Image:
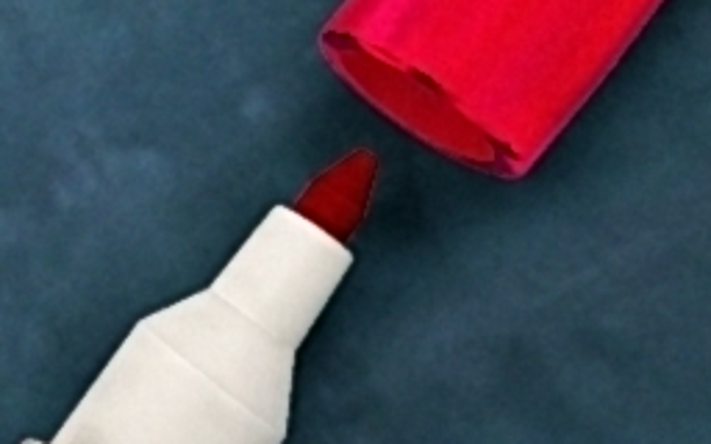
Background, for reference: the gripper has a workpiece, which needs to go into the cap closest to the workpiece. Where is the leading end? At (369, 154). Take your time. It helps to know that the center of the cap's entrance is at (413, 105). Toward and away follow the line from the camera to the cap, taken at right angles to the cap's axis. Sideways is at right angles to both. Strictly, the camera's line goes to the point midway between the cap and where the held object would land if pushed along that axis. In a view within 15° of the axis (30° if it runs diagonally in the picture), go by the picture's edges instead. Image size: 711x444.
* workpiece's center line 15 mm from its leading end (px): (250, 320)
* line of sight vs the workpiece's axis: 78°
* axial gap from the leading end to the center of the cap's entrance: 5.0 mm
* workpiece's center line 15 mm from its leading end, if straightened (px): (238, 310)
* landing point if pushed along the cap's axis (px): (412, 103)
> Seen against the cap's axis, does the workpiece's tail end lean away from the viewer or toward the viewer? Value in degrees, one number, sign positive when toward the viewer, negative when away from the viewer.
2
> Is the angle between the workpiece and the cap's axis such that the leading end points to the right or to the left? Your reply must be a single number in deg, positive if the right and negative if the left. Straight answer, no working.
-4
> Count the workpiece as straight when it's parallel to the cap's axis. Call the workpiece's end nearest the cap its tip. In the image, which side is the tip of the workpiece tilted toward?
Left
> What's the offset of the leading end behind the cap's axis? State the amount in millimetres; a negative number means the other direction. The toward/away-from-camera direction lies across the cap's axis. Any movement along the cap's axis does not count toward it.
-0.1
